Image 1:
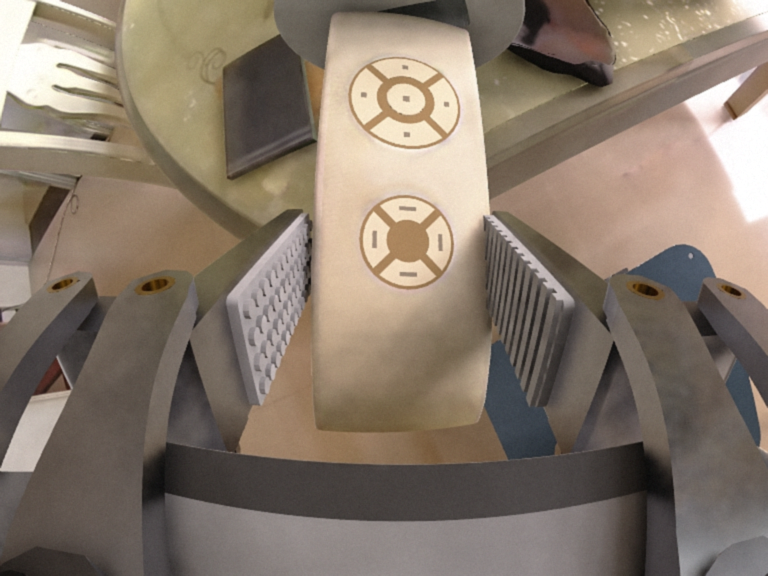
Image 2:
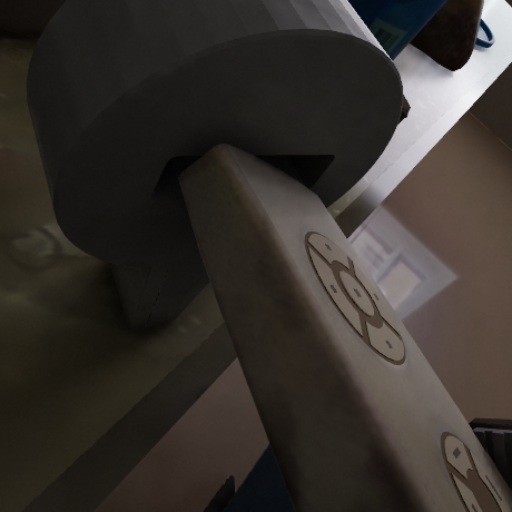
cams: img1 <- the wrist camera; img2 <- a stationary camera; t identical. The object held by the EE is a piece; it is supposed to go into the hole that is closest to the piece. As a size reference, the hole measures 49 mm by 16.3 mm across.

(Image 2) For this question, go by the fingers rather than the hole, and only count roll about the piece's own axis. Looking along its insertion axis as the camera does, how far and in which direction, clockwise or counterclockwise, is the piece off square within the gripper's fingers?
It's 10° clockwise off square in the fingers.
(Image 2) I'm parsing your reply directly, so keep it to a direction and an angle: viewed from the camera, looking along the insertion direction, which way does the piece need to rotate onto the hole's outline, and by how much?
counterclockwise 28°
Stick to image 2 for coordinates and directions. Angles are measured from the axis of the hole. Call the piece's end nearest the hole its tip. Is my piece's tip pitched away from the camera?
Yes.
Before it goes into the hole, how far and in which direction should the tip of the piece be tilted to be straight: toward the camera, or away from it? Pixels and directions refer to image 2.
2° toward the camera
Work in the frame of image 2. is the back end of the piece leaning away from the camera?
no
